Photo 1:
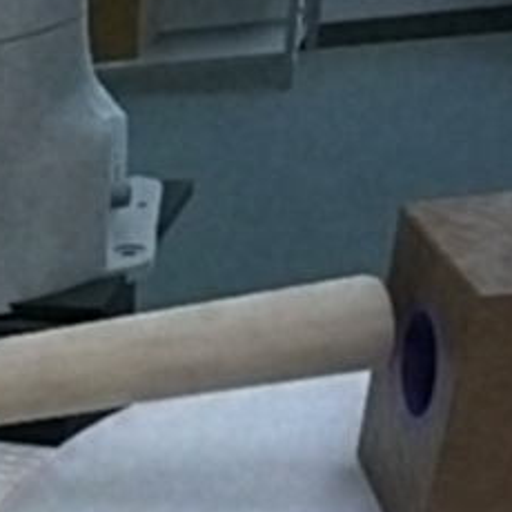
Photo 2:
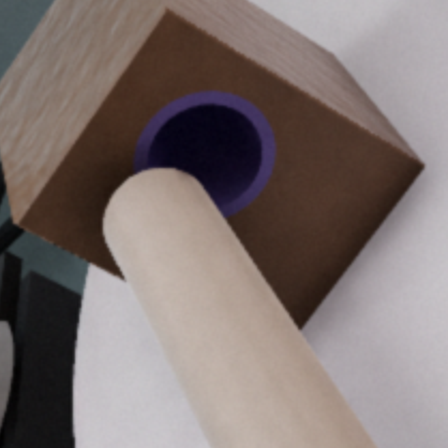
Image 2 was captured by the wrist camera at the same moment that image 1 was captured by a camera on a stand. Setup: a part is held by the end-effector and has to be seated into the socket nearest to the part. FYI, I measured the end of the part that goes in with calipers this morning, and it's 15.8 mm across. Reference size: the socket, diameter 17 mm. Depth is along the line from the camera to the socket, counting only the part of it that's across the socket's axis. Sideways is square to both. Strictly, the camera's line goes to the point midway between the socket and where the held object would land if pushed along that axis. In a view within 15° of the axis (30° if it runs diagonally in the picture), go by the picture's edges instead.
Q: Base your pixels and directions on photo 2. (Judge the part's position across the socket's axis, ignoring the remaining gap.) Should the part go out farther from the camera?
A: No

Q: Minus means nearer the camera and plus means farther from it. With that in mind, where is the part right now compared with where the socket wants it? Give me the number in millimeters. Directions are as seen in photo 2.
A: +3 mm

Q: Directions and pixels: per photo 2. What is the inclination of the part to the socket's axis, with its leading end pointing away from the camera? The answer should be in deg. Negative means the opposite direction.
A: -4

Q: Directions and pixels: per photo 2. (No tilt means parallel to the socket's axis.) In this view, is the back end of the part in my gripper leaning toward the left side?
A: No

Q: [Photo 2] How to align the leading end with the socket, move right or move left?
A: right

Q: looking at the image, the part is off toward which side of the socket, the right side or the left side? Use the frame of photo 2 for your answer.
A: the left side
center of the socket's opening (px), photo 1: (418, 364)
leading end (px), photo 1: (382, 320)
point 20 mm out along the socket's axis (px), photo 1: (272, 372)
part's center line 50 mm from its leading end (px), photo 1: (59, 372)
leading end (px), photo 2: (152, 210)
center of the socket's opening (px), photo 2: (205, 158)
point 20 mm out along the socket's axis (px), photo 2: (238, 224)
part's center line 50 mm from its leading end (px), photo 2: (281, 431)
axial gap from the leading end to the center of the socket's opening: 3 mm
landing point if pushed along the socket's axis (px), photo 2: (148, 201)
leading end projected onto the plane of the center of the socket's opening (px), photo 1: (405, 319)
